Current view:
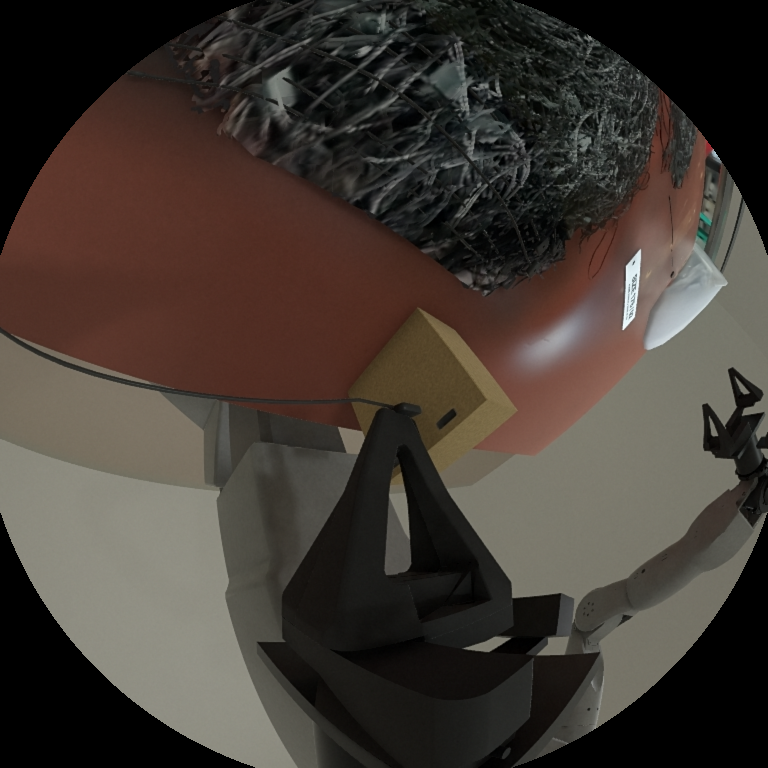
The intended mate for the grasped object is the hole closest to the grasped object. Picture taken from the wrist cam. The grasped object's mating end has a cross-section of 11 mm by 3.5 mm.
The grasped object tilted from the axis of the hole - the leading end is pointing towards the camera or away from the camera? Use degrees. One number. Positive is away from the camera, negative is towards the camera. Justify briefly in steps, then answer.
Leading end at [413, 413]
50 mm back along its center line: [295, 389]
If it were straight, that would be at [299, 391]
The difference has a component of 4.2 px away from the camera
At about 1.42 px/mm, that's 4.2 / 1.42 = 3.0 mm
Its tail end leans asin(3.0 / 50) = 3° that way, so its leading end points towards the camera
Final answer: -3

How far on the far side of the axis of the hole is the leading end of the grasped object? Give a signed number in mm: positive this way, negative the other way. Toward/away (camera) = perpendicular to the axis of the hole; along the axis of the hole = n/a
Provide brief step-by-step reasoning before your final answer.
Leading end at [413, 413], hole at [446, 419]
Gap along the axis ≈ 23.9 mm
Pushed straight in, it lands at [446, 419]
Its miss has a component of 0.1 px away from the camera
Scale that way ≈ 1.76 px/mm
Offset = 0.1 / 1.76 = 0.1 mm
Final answer: 0.1

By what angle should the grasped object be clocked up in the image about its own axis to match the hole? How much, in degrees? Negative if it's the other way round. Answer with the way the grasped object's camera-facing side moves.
22

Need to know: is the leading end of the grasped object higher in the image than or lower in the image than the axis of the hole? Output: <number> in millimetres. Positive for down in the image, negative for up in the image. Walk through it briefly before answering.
Leading end at [413, 413], hole at [446, 419]
Gap along the axis ≈ 23.9 mm
Pushed straight in, it lands at [446, 419]
Its miss has a component of 0.5 px down in the image
Scale that way ≈ 2.15 px/mm
Offset = 0.5 / 2.15 = 0.2 mm
Final answer: 0.2

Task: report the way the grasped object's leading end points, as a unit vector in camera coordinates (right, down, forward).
[0.76, 0.20, 0.62]

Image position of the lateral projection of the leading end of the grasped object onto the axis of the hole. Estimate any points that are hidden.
[413, 413]
